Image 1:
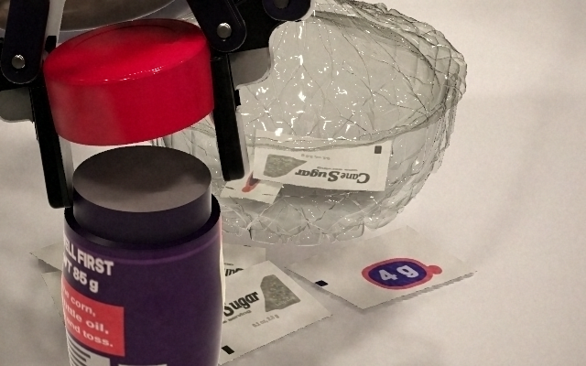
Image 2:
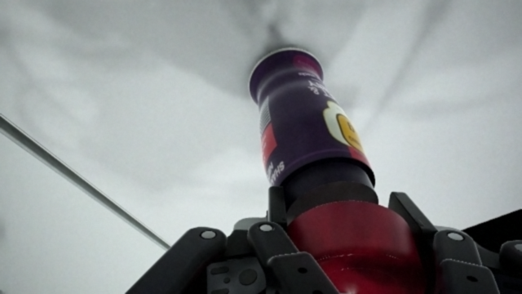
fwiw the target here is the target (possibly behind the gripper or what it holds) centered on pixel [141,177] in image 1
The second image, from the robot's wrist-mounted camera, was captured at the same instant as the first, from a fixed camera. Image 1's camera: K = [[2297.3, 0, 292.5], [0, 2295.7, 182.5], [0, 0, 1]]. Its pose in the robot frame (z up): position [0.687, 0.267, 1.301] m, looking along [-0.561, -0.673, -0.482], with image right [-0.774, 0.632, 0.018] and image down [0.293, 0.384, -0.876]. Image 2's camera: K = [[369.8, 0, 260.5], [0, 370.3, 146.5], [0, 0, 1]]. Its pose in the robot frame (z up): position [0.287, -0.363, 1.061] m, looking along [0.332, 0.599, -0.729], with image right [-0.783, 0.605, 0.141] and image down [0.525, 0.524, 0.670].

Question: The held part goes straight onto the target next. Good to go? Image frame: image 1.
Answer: No. Swing the held part's rear end 10° right and 5° towards the camera, pivoting on its leading end. Move the held part 1.1 mm right and 5.8 mm towards the camera. Then push it straight on.
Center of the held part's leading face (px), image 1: (137, 111)
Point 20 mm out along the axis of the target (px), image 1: (141, 119)
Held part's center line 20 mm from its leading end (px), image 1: (124, 49)
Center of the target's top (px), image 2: (331, 213)
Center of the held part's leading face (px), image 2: (344, 245)
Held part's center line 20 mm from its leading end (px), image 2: (352, 292)
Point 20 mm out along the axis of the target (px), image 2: (345, 253)
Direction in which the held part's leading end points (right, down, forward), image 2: [0.04, -0.61, 0.79]
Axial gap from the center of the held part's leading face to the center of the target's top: 19.7 mm
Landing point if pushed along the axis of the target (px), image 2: (330, 205)
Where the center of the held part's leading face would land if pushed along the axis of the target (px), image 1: (138, 168)
